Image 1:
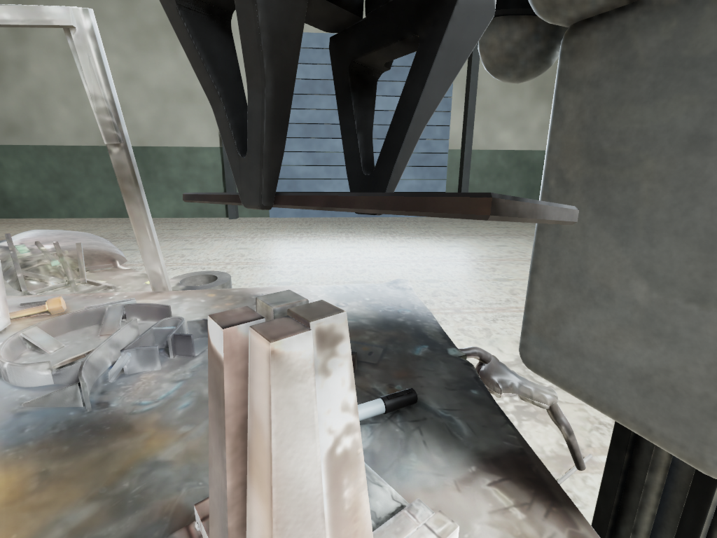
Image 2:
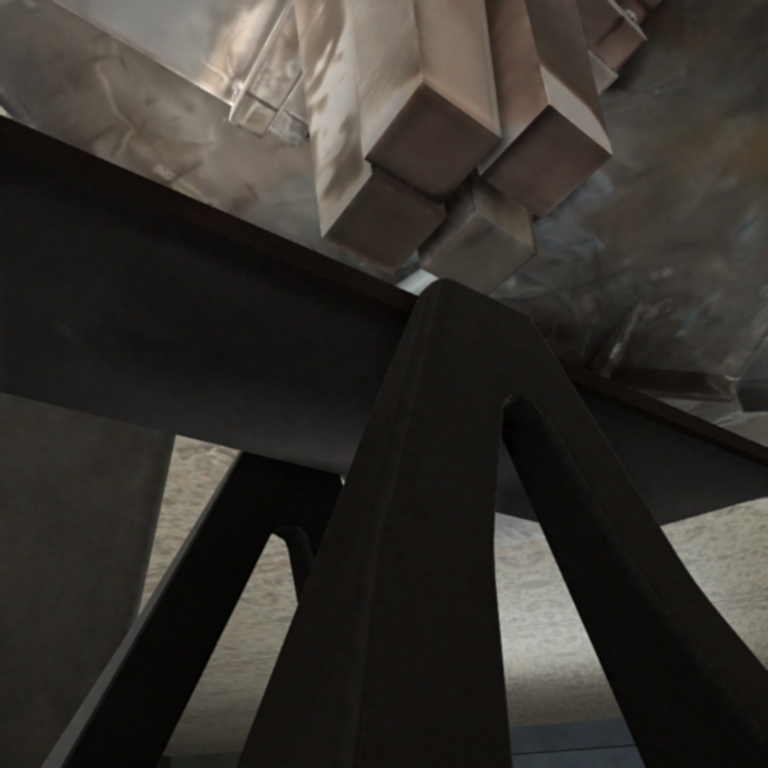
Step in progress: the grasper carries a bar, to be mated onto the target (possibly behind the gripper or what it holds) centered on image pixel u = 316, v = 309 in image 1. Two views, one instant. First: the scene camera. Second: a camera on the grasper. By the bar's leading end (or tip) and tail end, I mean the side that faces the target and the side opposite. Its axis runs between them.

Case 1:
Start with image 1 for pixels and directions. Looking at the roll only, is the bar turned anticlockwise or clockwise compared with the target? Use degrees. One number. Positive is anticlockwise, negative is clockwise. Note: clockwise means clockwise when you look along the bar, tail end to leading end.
1
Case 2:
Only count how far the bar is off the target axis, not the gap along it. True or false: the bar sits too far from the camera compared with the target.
False
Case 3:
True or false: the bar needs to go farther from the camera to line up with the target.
True
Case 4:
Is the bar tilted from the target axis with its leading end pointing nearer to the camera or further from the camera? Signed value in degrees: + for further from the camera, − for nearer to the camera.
-7
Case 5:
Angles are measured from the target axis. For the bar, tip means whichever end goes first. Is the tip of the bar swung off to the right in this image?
No.
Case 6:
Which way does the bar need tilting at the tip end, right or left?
Right
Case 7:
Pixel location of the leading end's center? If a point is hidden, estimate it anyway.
(317, 209)
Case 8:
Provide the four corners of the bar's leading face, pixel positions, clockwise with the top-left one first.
(182, 201), (268, 206), (587, 226), (487, 220)
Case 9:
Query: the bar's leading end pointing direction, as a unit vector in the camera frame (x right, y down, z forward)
[-0.06, 0.99, 0.15]
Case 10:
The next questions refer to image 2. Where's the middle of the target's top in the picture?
(382, 229)
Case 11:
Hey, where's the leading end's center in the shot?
(376, 392)
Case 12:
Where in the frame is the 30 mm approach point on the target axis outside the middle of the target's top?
(387, 357)
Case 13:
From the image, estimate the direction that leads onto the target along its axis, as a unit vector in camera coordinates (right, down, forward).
[-0.03, -0.79, 0.61]
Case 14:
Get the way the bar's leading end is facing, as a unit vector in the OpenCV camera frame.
[-0.01, -0.87, 0.50]
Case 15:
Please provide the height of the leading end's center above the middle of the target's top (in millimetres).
37.8 mm
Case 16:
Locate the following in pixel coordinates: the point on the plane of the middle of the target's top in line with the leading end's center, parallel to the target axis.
(372, 222)
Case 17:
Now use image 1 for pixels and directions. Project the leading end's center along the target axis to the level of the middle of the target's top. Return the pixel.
(319, 311)
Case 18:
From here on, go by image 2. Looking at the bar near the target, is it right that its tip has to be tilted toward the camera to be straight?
No
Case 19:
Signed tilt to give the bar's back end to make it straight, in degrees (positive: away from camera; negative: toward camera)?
-8°
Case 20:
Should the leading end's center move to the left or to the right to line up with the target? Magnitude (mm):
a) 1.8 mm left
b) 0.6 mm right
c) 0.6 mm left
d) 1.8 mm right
d
